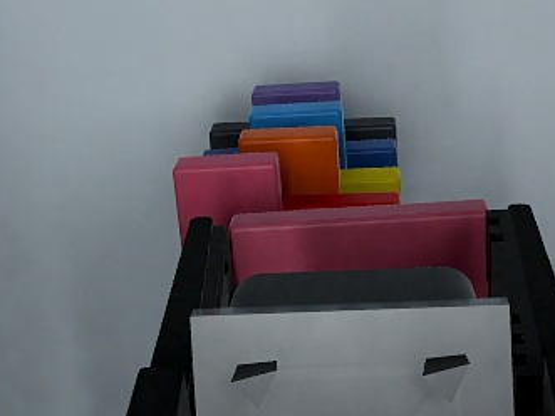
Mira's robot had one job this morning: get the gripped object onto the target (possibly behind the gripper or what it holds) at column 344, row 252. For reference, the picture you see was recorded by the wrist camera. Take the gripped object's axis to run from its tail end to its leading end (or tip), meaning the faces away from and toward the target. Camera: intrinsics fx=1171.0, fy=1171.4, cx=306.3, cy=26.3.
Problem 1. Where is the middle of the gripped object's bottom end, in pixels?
(362, 259)
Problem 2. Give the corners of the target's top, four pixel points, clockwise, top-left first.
(282, 206), (402, 203), (405, 297), (288, 300)
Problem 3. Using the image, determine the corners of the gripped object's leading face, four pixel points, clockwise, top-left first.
(231, 212), (486, 196), (492, 306), (242, 320)
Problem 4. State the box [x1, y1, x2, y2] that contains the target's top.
[282, 203, 405, 300]
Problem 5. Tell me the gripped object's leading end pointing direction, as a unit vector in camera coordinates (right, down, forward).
[0.04, -0.19, 0.98]
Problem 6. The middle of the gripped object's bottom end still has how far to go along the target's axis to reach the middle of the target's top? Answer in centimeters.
2.7 cm
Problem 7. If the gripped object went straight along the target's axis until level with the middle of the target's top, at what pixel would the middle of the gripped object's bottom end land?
(363, 196)
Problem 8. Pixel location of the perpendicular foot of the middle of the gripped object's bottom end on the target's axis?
(341, 321)
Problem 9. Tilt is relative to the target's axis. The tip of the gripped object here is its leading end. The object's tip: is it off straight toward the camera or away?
Away, by 4°.
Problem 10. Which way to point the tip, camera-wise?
Toward the camera.
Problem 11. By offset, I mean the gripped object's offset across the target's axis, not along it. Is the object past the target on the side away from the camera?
No
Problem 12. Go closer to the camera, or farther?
Farther.
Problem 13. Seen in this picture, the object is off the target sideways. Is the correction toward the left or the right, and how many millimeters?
Toward the left, 3 mm
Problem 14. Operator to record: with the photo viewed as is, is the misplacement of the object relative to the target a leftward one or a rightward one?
Rightward
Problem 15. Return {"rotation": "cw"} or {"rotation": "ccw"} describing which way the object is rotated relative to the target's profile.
{"rotation": "ccw"}
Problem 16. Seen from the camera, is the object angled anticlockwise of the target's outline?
Yes
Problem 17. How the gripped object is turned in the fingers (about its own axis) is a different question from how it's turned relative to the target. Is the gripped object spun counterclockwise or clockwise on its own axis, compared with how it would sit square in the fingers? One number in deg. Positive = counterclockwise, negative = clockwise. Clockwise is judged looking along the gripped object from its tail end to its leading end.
1
